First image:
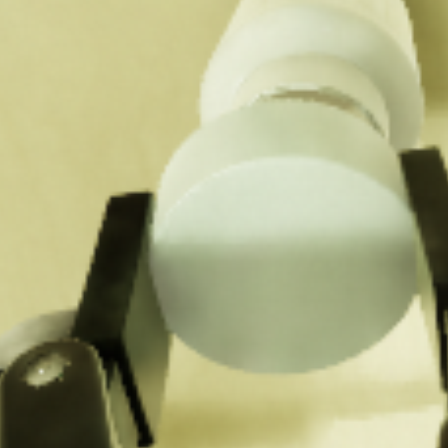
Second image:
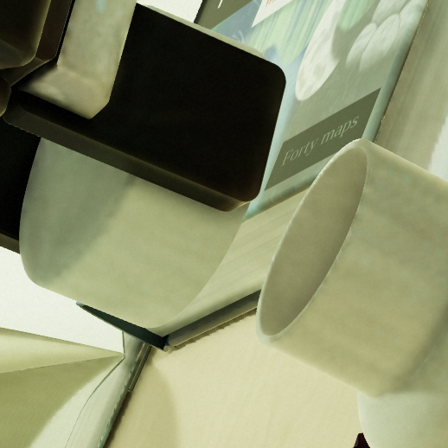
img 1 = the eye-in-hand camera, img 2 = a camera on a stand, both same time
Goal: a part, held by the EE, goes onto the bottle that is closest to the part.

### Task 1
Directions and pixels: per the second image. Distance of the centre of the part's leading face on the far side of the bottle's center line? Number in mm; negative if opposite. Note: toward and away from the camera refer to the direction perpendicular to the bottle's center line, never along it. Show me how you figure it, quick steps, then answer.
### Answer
The second image: leading end at (197, 187), bottle at (312, 240)
The first image: leading end at (285, 209), bottle at (304, 163)
Let g be the gap along the axis, d the offset away from the second image's camera, and s the offset downward in the second image
s ≈ 0.7 mm
In the second image it looks 18.6 mm out along the axis: 0.96 g + 0.26 d = 18.6
In the first image it looks -2.1 mm across the axis (right is positive): -0.99 d - 0.14 s = -2.1
Solving: g = 18.8 mm, d = 2.0 mm
Answer: 2.0

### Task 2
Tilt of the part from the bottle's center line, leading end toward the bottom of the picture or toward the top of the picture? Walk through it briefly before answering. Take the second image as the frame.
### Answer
Leading end at (197, 187)
10 mm back along its center line: (138, 163)
If it were straight, that would be at (138, 157)
The difference has a component of 5.2 px toward the bottom of the picture
At about 6.83 px/mm, that's 5.2 / 6.83 = 0.8 mm
Its tail end leans asin(0.8 / 10) = 5° that way, so its leading end points toward the top of the picture
Answer: up

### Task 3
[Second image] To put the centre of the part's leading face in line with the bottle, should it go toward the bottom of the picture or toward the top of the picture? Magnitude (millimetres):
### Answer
up, 0.7 mm

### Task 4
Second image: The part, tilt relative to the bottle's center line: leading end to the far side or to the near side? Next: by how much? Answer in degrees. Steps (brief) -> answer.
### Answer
Leading end at (197, 187)
10 mm back along its center line: (138, 163)
If it were straight, that would be at (138, 157)
The difference has a component of 1.9 px to the near side
At about 1.41 px/mm, that's 1.9 / 1.41 = 1.3 mm
Its tail end leans asin(1.3 / 10) = 7° that way, so its leading end points to the far side
Answer: far side, 7°
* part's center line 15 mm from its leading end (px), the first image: (288, 262)
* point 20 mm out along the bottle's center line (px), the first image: (297, 212)
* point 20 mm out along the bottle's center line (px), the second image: (194, 180)
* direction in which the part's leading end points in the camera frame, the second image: [0.86, 0.35, 0.36]
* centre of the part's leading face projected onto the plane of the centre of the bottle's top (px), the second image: (306, 242)
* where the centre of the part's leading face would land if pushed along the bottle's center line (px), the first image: (293, 163)
